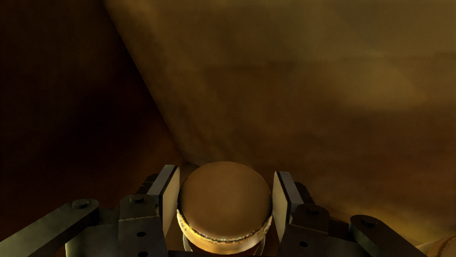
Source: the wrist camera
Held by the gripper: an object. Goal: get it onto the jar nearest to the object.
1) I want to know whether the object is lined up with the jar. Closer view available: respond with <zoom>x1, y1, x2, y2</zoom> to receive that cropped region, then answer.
<zoom>160, 97, 320, 257</zoom>
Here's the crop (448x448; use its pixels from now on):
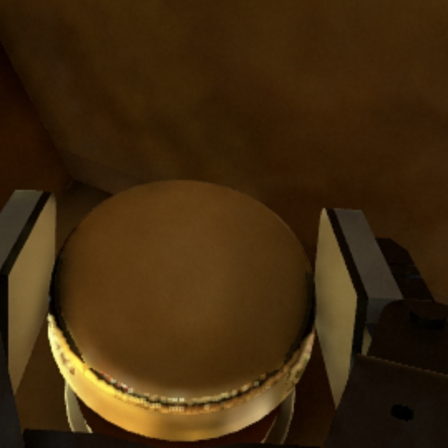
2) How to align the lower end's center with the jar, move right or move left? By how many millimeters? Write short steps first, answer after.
Lower end at (181, 310), jar at (180, 358)
Gap along the axis ≈ 9.7 mm
Pushed straight on, it lands at (181, 324)
Its miss has a component of 1.4 px right
Scale that way ≈ 4.97 px/mm
Offset = 1.4 / 4.97 = 0.3 mm
So: 0.3 mm left
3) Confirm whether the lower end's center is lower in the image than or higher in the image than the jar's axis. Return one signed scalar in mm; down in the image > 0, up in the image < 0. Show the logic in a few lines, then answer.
Lower end at (181, 310), jar at (180, 358)
Gap along the axis ≈ 9.7 mm
Pushed straight on, it lands at (181, 324)
Its miss has a component of 34.6 px up in the image
Scale that way ≈ 5.06 px/mm
Offset = 34.6 / 5.06 = 6.8 mm
So: -6.8
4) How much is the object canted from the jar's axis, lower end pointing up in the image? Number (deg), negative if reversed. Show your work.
Lower end at (181, 310)
10 mm back along its center line: (183, 281)
If it were straight, that would be at (181, 295)
The difference has a component of 14.3 px up in the image
At about 5.35 px/mm, that's 14.3 / 5.35 = 2.7 mm
Its tail end leans asin(2.7 / 10) = 16° that way, so its lower end points down in the image
So: -16
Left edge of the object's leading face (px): (48, 308)
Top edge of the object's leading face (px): (181, 205)
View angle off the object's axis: 31°
